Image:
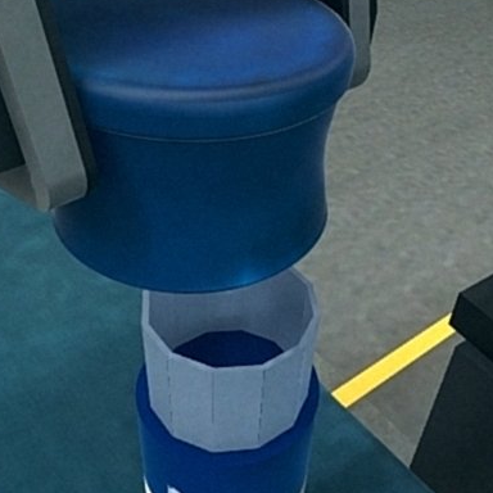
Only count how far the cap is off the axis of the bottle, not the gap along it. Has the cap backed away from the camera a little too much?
No

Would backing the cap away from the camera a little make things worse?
No

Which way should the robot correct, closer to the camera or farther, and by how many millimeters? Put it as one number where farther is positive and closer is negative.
+9.0 mm

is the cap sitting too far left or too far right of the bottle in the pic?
too far left

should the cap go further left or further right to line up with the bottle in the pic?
further right

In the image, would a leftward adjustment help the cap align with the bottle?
No
